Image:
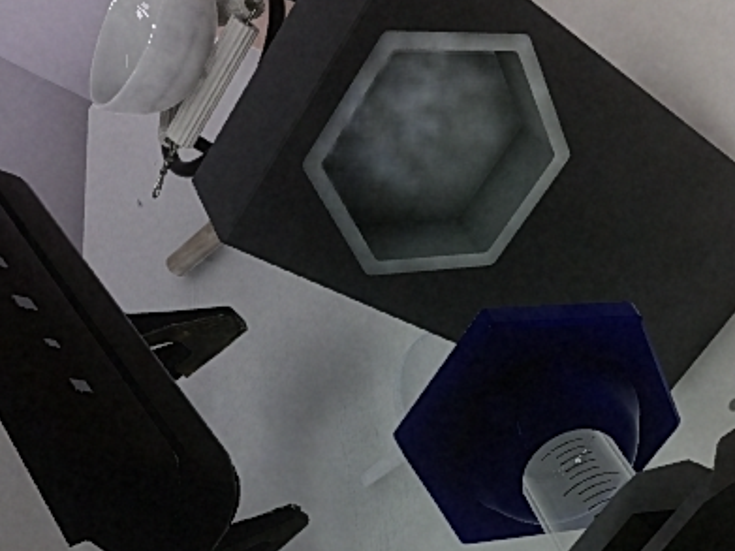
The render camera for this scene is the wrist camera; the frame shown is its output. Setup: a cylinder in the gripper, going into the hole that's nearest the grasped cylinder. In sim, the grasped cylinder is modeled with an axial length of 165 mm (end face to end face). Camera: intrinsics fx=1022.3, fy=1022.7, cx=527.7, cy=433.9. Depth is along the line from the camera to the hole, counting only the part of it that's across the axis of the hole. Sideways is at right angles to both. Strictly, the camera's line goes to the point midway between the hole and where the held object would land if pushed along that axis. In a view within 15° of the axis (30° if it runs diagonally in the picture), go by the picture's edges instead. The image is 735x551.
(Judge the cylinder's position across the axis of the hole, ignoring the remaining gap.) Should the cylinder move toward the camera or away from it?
toward
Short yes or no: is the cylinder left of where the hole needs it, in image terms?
Yes
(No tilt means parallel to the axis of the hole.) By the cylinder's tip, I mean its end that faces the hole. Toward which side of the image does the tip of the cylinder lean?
Right
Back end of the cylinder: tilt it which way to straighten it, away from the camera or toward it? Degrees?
Away from the camera, 7.4°
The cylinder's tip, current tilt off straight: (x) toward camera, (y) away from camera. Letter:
y
